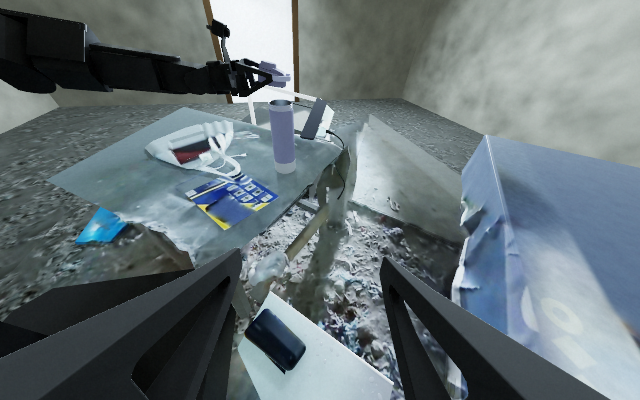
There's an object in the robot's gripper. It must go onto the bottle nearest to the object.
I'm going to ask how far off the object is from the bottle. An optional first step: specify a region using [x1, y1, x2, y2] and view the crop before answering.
[220, 30, 320, 130]
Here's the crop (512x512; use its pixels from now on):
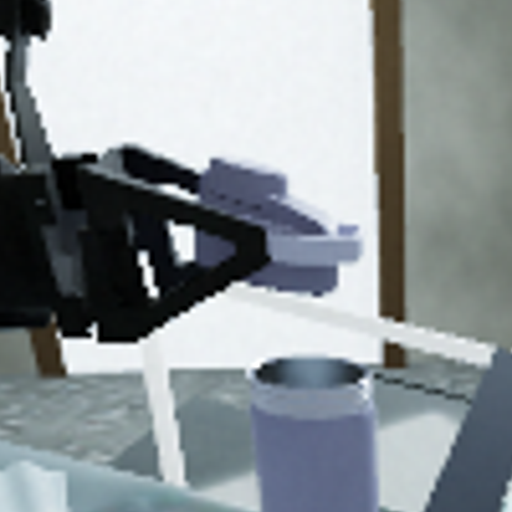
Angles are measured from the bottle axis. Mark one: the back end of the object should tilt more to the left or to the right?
left
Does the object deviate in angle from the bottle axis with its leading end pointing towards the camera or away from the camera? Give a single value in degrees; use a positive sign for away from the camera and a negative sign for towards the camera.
0
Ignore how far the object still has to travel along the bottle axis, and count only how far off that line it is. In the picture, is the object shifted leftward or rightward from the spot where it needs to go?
It's shifted leftward.
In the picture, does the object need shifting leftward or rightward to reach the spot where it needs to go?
It needs shifting rightward.
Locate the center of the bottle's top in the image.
[310, 371]
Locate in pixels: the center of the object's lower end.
[267, 274]
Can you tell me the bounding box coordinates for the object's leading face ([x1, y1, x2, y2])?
[194, 253, 336, 296]
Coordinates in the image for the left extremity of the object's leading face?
[194, 258]
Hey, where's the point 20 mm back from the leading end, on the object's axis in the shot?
[270, 228]
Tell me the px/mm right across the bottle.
1.9
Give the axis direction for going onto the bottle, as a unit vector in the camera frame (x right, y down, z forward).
[-0.06, 0.75, 0.66]
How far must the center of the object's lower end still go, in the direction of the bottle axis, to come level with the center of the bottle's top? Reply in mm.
41 mm
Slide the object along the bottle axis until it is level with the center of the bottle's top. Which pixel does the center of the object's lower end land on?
[275, 364]
